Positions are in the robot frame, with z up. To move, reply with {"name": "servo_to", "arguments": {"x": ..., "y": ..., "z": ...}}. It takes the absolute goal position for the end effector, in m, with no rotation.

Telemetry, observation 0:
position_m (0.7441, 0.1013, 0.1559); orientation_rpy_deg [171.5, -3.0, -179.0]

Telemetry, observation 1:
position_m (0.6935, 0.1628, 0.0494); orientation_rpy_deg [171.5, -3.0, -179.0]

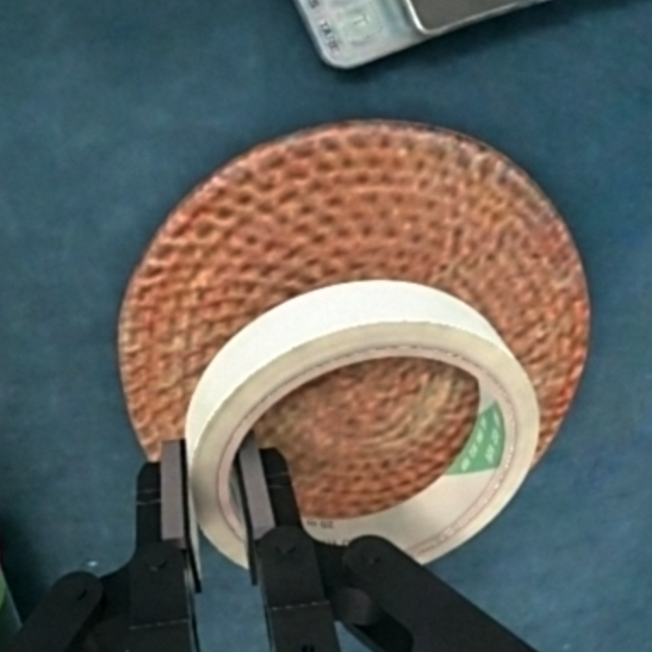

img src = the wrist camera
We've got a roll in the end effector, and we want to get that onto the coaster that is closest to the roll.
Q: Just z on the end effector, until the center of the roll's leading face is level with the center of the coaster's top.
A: {"name": "servo_to", "arguments": {"x": 0.6935, "y": 0.1628, "z": 0.0233}}
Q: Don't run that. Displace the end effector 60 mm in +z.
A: {"name": "servo_to", "arguments": {"x": 0.6935, "y": 0.1628, "z": 0.1094}}
